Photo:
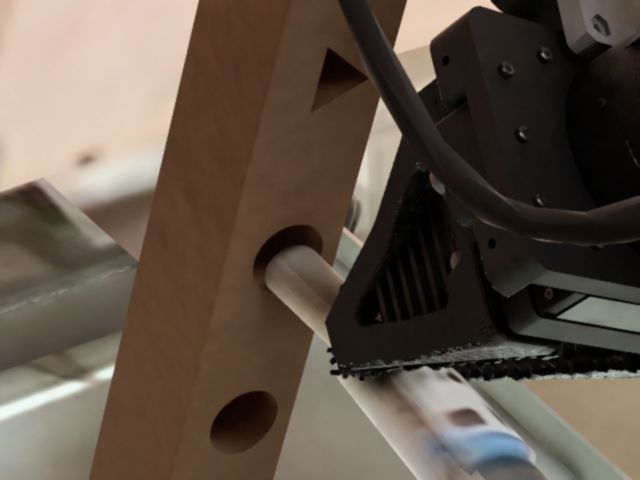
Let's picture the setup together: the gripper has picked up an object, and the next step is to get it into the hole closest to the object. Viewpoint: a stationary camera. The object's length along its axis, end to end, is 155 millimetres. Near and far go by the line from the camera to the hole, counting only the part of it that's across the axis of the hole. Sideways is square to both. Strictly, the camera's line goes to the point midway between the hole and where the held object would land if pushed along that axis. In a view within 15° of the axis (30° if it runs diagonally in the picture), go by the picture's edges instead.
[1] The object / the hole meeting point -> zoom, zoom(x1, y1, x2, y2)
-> zoom(210, 180, 370, 340)
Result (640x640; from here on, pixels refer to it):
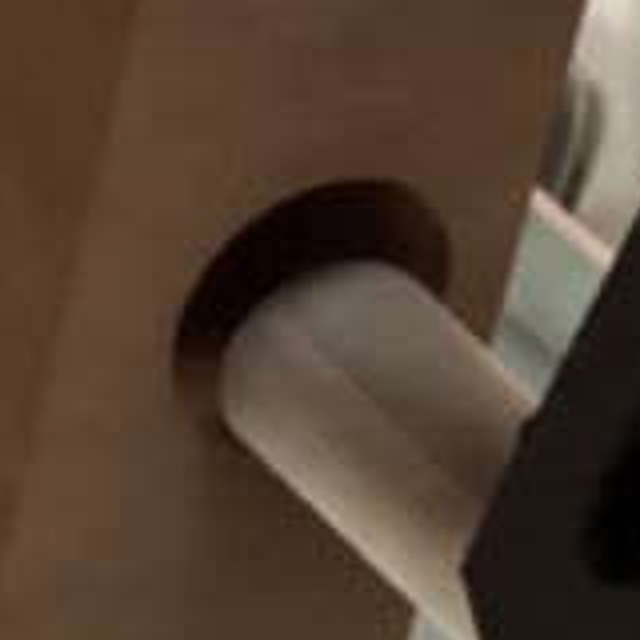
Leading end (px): [326, 355]
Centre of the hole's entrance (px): [312, 313]
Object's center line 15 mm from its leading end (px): [424, 463]
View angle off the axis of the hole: 47°
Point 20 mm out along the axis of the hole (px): [471, 459]
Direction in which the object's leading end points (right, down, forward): [-0.45, -0.48, 0.75]
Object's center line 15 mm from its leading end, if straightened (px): [445, 466]
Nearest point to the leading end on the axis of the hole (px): [333, 333]
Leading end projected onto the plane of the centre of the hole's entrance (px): [305, 335]
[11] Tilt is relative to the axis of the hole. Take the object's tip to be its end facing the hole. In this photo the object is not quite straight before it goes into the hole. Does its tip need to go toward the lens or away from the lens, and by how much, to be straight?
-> Toward the lens, 6°
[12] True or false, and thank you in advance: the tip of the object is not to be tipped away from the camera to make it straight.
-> True
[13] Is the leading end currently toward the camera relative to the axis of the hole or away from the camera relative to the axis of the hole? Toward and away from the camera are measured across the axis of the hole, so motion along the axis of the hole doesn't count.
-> Away
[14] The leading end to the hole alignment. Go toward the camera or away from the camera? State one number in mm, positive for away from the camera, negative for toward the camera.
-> -1.0
